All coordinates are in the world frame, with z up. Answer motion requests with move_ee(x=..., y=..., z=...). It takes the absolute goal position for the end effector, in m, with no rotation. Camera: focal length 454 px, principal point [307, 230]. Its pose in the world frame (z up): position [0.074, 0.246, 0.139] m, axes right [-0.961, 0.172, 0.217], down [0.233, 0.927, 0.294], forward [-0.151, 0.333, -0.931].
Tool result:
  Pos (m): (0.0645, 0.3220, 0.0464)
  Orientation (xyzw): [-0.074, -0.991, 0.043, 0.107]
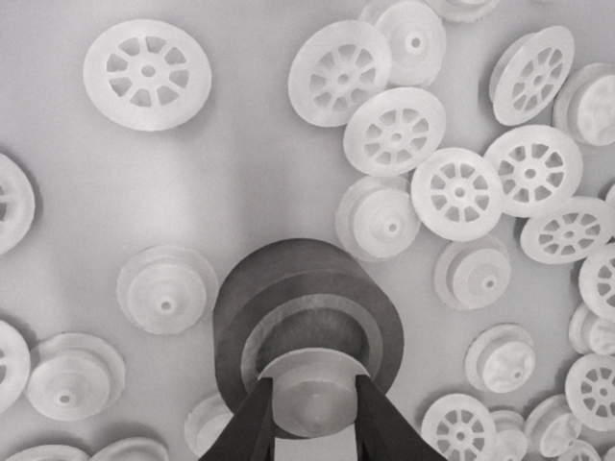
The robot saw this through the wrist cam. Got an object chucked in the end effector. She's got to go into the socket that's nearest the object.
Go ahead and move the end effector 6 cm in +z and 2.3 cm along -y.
move_ee(x=0.0645, y=0.2990, z=0.1064)
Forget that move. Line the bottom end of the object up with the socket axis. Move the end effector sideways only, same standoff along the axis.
move_ee(x=0.0622, y=0.3206, z=0.0464)
